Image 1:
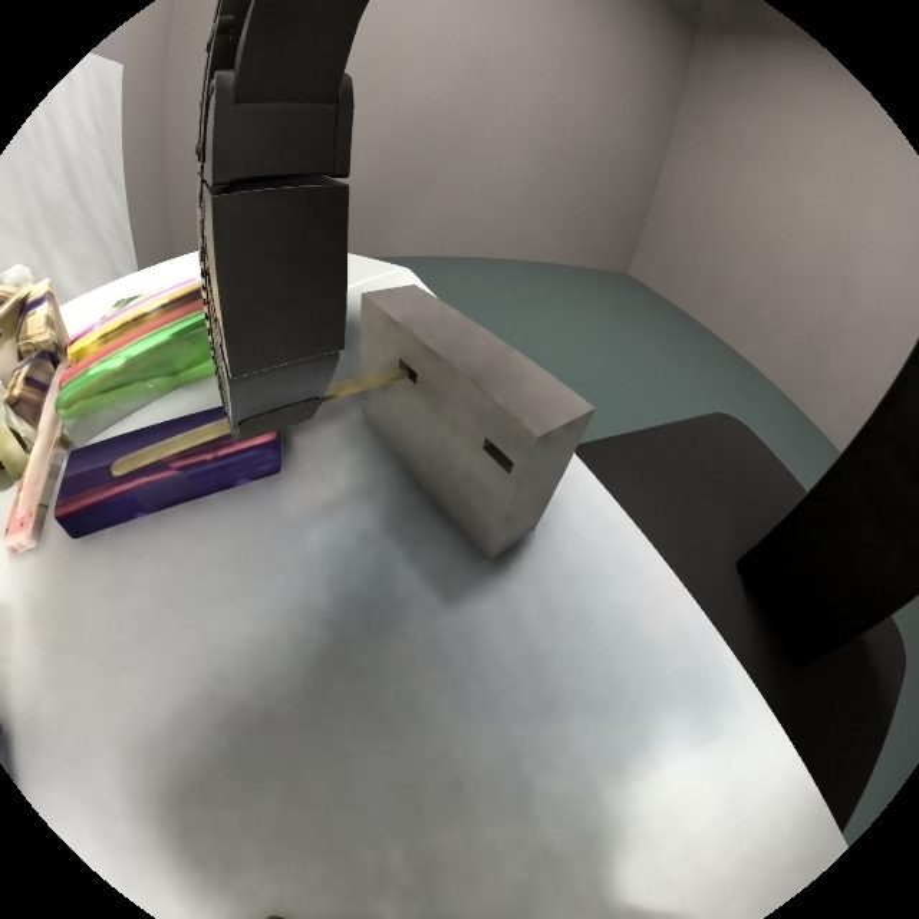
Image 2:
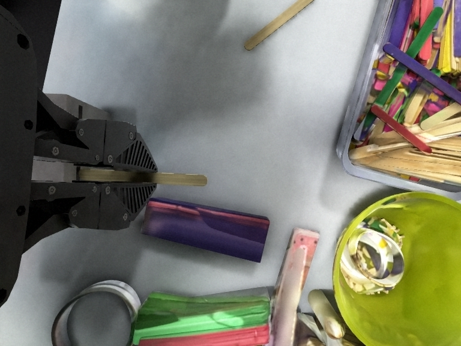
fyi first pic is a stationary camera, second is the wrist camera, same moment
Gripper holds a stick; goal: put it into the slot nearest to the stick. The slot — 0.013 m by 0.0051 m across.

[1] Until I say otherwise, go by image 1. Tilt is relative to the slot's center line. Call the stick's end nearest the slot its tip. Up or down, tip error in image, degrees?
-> Down 2°
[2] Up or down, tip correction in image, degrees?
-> Up 2°
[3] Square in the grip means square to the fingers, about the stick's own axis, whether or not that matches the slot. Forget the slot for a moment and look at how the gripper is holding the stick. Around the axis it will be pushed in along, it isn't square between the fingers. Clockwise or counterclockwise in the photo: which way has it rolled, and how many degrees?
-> counterclockwise, 19 degrees
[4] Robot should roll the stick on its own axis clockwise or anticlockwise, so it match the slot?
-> clockwise
